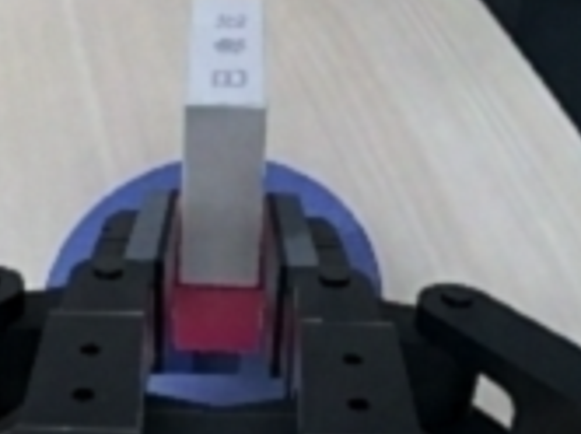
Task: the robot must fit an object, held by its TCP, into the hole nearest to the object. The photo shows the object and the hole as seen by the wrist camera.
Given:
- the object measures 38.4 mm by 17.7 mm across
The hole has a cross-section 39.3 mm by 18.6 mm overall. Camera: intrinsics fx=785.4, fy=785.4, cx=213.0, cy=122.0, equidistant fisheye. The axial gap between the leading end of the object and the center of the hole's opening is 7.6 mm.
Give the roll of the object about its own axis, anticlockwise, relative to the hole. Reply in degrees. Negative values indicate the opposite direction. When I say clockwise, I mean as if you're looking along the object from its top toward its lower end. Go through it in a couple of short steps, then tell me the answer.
Across its lower end, its midline runs from [179, 279] to [257, 282]
Matched to the hole, that would run from [179, 277] to [257, 284]
So it's rolled about 4° anticlockwise
So: 4
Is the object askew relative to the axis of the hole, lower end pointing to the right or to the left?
Left
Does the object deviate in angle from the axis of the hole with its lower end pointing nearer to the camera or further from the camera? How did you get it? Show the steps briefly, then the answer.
Lower end at [218, 281]
50 mm back along its center line: [224, 111]
If it were straight, that would be at [173, 153]
The difference has a component of 27.7 px further from the camera
At about 4.36 px/mm, that's 27.7 / 4.36 = 6.4 mm
Its top leans asin(6.4 / 50) = 7° that way, so its lower end points nearer to the camera
So: Nearer
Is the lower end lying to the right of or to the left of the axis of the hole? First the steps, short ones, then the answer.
Lower end at [218, 281], hole at [205, 296]
Gap along the axis ≈ 7.6 mm
Pushed straight in, it lands at [223, 295]
Its miss has a component of 17.3 px to the right
Scale that way ≈ 4.24 px/mm
Offset = 17.3 / 4.24 = 4.1 mm
So: Right
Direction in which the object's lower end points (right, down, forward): [-0.02, 0.76, 0.65]
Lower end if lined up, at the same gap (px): [199, 282]
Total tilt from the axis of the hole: 15°
